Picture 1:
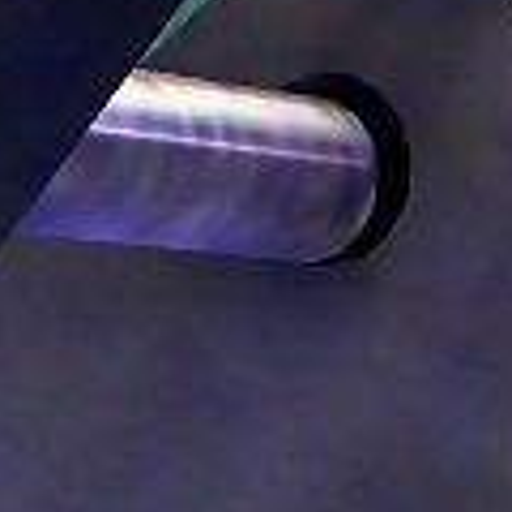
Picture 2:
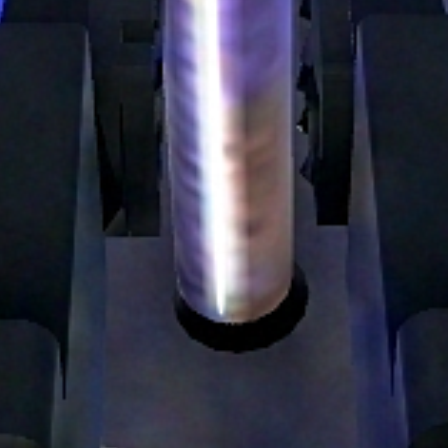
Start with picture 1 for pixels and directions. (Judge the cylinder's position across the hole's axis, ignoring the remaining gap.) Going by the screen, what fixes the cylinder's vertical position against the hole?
Bring it higher

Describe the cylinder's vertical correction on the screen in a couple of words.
Move it up

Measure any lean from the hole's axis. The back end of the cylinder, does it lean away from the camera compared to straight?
Yes

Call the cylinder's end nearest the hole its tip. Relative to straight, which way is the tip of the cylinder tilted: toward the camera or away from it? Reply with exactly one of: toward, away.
toward
